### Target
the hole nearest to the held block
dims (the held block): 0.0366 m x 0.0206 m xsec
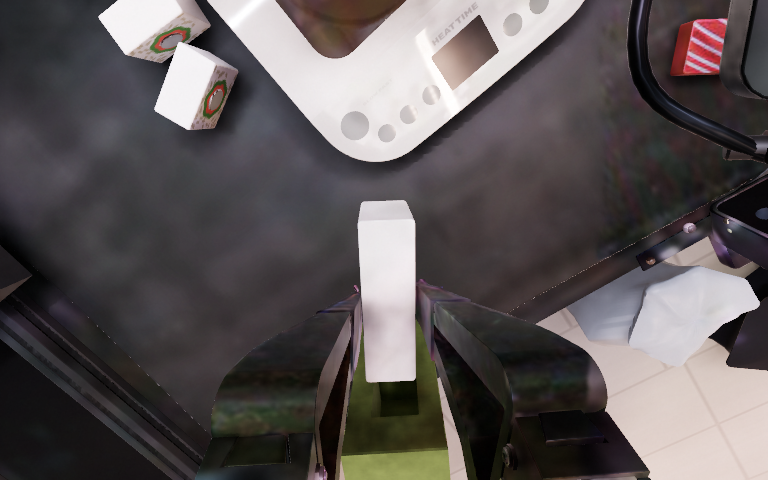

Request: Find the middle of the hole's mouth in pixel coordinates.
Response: (395, 386)
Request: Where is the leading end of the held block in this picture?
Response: (389, 355)
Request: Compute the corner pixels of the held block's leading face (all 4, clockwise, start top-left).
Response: (367, 334), (407, 333), (416, 381), (365, 383)
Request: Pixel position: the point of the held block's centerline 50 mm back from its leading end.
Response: (386, 252)
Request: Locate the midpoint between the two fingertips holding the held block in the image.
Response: (387, 292)
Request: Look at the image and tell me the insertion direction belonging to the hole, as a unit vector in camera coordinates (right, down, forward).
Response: [0.12, 0.94, 0.32]
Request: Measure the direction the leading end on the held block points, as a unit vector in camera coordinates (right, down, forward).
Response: [0.03, 0.96, 0.29]
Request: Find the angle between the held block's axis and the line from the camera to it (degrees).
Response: 55.2°
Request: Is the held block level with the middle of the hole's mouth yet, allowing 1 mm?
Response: no
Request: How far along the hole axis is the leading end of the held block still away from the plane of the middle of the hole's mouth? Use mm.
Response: 22.3 mm
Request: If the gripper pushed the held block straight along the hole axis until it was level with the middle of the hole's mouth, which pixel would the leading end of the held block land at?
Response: (394, 394)
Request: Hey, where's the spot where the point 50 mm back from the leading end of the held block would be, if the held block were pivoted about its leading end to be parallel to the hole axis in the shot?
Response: (375, 254)
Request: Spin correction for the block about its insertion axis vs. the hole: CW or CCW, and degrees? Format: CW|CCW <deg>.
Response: CW 3.7
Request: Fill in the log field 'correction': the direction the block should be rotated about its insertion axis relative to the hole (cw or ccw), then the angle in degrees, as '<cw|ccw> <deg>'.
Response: cw 3.7
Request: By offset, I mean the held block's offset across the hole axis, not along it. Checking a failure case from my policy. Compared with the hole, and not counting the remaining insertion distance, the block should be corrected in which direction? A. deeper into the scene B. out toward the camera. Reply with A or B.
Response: A
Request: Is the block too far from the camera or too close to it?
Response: Too close to the camera, by 5.5 mm.
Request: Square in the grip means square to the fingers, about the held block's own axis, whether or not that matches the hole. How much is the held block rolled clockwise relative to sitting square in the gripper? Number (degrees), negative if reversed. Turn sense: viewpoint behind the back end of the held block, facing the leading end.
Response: +1.7
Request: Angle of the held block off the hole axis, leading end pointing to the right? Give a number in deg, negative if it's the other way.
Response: -5.0
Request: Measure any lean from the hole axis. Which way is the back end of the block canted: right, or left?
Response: It's canted right.
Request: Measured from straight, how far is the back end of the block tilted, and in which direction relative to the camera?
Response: 1.6°, away from the camera
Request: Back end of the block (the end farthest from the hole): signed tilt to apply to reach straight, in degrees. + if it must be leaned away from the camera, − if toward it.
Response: -1.6°
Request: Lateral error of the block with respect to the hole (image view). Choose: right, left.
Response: Left
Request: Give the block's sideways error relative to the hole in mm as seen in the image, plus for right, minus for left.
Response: -0.8 mm
